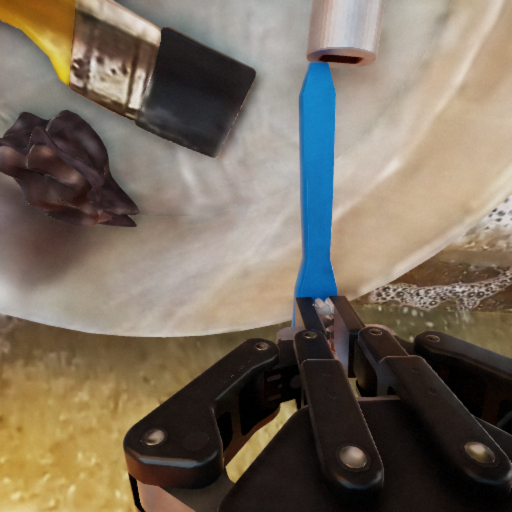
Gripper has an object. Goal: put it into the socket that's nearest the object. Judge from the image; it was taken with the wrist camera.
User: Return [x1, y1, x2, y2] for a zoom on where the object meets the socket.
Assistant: [230, 20, 430, 220]
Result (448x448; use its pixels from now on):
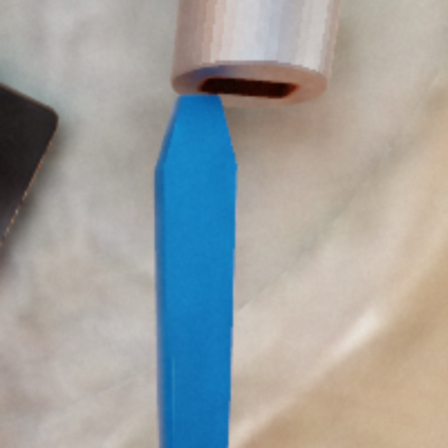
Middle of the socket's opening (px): (247, 88)
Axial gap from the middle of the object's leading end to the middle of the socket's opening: 2.1 mm
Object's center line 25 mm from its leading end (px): (195, 232)

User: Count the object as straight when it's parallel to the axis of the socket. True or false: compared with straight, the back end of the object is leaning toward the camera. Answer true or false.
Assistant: true

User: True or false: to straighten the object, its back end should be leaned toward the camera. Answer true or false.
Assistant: false
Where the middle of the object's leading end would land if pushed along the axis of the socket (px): (197, 87)

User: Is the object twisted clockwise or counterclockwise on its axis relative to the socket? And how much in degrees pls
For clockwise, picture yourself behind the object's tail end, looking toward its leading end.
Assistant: 5° clockwise
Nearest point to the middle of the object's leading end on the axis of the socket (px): (246, 100)

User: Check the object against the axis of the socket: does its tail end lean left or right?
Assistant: Right

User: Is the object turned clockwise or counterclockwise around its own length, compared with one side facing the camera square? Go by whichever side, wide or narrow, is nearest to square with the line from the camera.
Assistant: Clockwise
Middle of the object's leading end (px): (195, 99)

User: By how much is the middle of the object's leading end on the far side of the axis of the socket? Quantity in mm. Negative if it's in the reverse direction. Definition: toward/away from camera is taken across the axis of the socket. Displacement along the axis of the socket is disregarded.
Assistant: 0.6

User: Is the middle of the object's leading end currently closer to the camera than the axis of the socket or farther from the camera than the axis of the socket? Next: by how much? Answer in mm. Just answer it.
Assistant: 0.6 mm farther
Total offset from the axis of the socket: 9.8 mm
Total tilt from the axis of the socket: 7°
